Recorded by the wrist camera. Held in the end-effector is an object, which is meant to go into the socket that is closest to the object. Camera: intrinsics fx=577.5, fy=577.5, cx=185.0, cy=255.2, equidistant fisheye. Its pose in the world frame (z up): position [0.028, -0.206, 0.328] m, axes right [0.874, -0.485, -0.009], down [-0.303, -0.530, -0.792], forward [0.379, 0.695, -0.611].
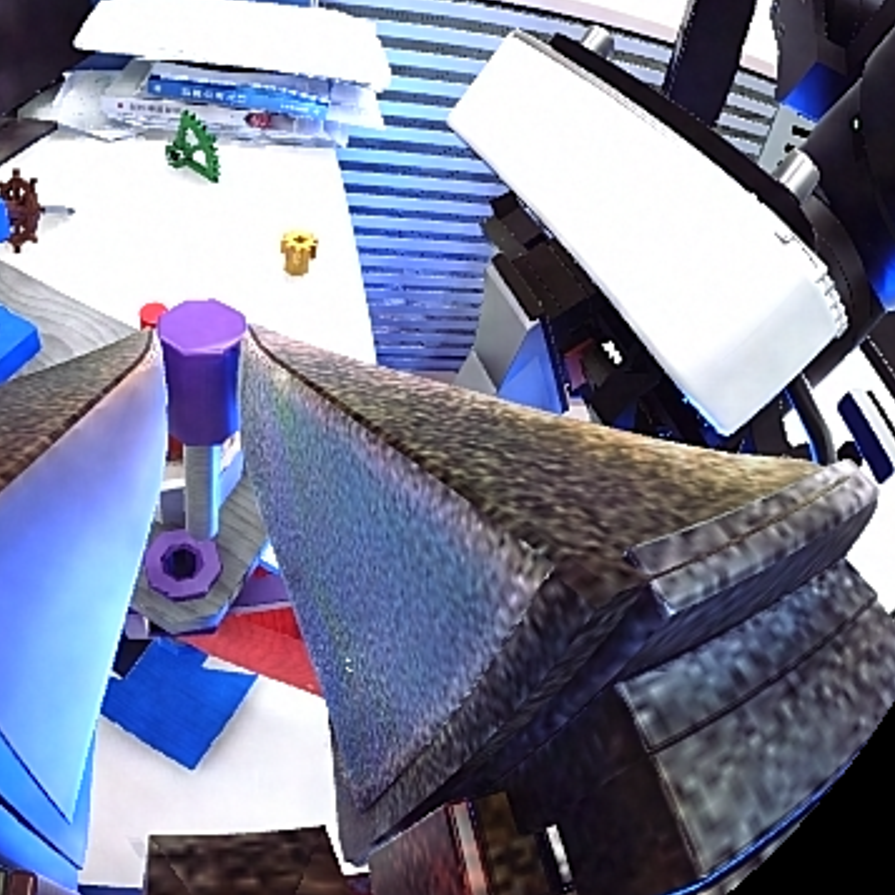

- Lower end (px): (201,535)
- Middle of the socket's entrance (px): (182,561)
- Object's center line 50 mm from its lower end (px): (202,384)
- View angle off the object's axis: 29.9°
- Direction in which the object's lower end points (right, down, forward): [0.02, 0.84, 0.54]
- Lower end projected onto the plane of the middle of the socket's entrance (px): (200,550)
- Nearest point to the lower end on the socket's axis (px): (181,546)
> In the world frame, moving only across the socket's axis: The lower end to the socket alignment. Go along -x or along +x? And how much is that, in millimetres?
-x, 5.3 mm
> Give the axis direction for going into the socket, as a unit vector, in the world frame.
[0.00, 0.00, -1.00]
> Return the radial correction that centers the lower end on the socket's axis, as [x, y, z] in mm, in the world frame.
[-5.3, -0.3, 0.0]
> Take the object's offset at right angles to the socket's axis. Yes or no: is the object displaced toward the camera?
No
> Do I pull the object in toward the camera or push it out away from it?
Pull it in toward the camera, 2.9 mm.
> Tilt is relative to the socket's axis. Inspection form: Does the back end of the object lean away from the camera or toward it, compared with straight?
The back end leans 5.2° away from the camera.
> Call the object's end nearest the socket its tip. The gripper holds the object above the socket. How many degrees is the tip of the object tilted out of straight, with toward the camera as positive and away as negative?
+5.2°
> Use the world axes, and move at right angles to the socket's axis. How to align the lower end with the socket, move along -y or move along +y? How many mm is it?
-y, 0.3 mm
